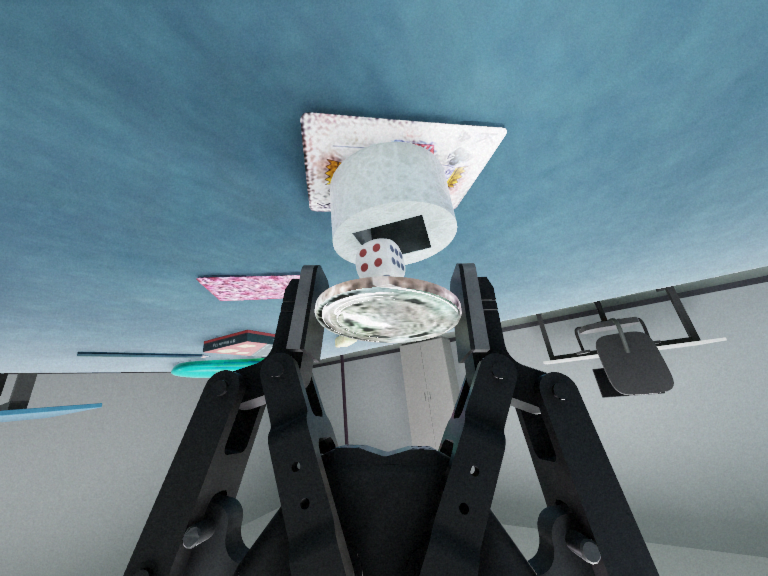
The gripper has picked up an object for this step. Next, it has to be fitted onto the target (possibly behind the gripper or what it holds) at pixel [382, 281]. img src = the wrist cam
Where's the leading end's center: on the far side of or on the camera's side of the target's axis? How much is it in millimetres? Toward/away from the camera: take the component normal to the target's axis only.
2.6 mm to the camera's side

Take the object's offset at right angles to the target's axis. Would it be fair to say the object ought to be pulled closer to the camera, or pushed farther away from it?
pushed

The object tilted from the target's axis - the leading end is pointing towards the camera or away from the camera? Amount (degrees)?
9° away

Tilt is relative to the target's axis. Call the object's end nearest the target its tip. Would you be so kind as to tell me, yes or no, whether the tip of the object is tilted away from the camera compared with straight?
Yes

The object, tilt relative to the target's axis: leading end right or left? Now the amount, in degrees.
7° right

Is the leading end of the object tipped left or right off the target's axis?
right

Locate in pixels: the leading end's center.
(387, 313)

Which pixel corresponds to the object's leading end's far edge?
(389, 336)

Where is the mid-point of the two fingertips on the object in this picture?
(388, 278)

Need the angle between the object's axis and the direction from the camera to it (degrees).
66

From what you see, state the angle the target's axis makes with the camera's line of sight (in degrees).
68

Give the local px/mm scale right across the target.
2.2

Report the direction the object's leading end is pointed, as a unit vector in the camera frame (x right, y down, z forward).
[0.02, -0.88, 0.48]

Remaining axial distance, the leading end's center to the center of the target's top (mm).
15.6 mm

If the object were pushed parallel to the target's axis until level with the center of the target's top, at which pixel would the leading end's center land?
(383, 279)
